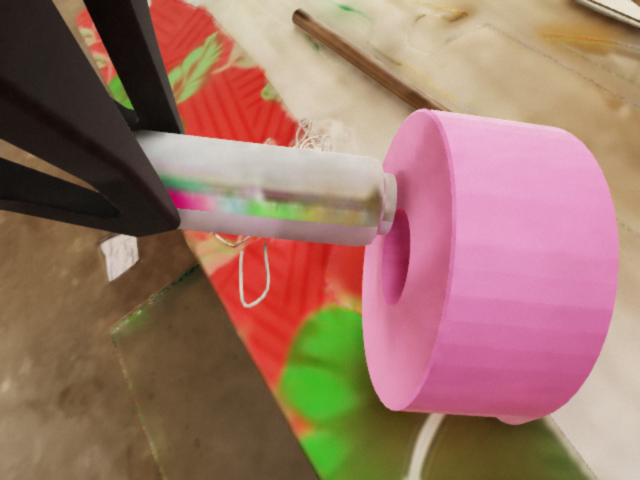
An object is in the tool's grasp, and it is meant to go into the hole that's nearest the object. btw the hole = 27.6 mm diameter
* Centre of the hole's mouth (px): (394, 257)
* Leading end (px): (388, 204)
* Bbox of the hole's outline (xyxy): [381, 208, 410, 306]
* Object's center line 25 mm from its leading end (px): (302, 195)
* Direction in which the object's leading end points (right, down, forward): [0.99, 0.10, 0.11]
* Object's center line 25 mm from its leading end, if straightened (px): (302, 194)
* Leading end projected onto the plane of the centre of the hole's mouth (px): (395, 205)

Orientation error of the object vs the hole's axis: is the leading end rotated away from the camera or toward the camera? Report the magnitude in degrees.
0°

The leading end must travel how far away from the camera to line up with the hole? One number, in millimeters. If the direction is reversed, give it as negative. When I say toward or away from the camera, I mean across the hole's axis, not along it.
-4.7

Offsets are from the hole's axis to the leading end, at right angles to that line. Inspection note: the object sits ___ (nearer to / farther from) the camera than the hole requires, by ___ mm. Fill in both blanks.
Farther from, 4.7 mm

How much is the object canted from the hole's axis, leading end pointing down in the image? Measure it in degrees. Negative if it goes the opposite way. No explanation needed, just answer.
-1

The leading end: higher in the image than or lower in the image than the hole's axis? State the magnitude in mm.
14.6 mm higher
